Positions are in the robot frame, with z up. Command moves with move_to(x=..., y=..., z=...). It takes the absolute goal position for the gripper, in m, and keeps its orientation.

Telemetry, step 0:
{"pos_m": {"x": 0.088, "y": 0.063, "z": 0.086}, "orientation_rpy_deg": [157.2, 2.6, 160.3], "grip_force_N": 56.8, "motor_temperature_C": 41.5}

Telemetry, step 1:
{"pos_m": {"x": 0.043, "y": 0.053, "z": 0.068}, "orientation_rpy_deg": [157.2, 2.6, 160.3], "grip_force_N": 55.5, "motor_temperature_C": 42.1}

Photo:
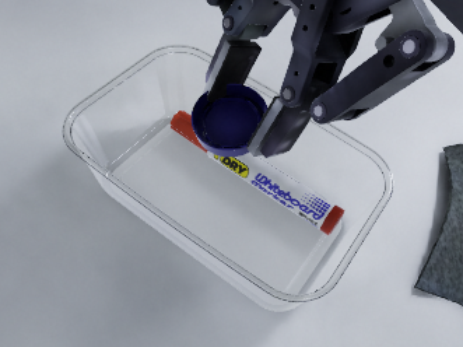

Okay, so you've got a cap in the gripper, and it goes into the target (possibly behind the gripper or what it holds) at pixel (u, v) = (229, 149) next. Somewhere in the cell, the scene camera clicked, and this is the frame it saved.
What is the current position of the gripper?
{"x": 0.043, "y": 0.053, "z": 0.068}

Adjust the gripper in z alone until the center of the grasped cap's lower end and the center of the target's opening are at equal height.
move_to(x=0.043, y=0.053, z=0.054)

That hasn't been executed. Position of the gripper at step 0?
{"x": 0.088, "y": 0.063, "z": 0.086}
